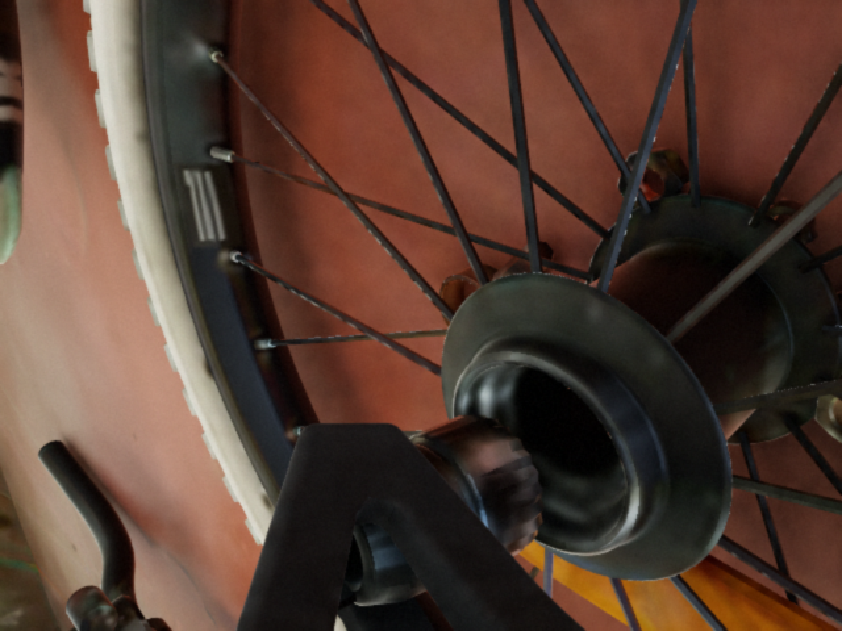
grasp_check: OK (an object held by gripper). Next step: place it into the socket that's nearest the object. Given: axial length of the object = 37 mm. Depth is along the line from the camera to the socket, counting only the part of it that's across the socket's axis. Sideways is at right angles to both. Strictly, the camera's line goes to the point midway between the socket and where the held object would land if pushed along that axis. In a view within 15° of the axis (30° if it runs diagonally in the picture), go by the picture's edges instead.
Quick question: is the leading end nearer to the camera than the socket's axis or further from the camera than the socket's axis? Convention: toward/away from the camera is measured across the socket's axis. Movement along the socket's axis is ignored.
Further

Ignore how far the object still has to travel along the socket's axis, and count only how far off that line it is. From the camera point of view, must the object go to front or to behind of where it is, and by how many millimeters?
To front, 3.1 mm
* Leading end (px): [499, 478]
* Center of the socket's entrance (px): [534, 457]
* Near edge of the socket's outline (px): [590, 413]
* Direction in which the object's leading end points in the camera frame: [0.80, -0.21, 0.56]
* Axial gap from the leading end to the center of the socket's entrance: 6.1 mm
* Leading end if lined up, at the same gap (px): [511, 475]
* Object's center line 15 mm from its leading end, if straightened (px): [438, 526]
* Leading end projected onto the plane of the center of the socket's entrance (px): [521, 460]
